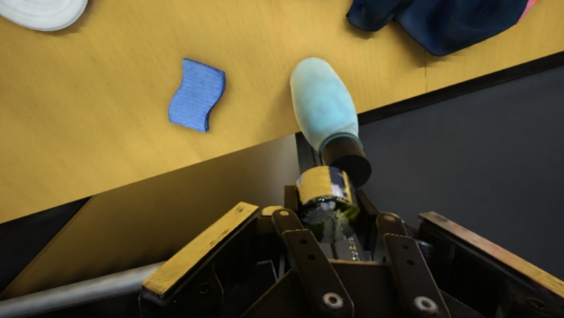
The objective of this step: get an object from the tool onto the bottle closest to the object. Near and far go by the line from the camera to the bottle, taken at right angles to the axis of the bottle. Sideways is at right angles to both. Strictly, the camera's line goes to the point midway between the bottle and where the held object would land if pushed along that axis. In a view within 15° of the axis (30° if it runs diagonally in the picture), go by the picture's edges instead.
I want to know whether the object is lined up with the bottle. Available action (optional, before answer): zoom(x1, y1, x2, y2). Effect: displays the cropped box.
zoom(240, 100, 440, 300)
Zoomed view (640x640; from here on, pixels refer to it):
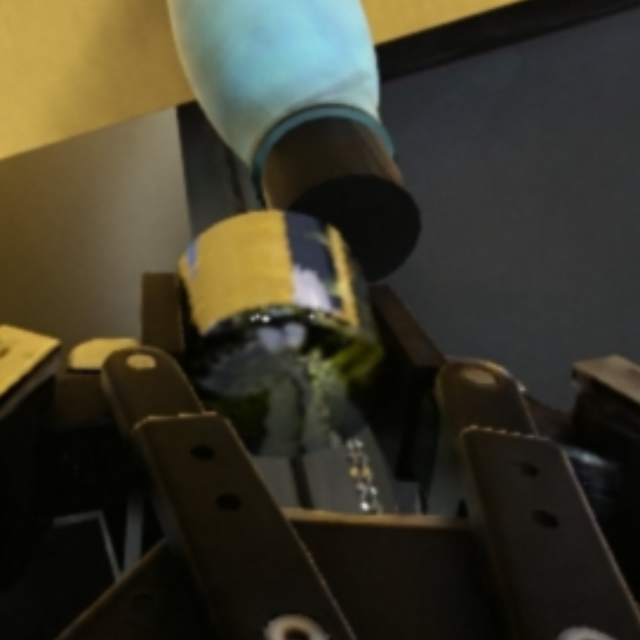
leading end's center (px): [267, 284]
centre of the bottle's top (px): [348, 235]
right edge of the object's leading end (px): [360, 262]
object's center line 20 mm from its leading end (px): [275, 354]
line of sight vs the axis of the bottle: 39 degrees
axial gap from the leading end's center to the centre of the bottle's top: 21.6 mm
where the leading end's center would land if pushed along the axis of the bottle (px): [253, 225]
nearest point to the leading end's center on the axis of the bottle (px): [372, 295]

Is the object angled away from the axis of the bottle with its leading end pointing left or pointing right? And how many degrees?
4 degrees right

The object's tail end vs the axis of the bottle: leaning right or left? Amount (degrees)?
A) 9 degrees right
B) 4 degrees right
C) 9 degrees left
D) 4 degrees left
D

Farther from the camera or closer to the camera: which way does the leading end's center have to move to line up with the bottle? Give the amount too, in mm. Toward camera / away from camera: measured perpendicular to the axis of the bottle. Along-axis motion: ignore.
10.7 mm farther
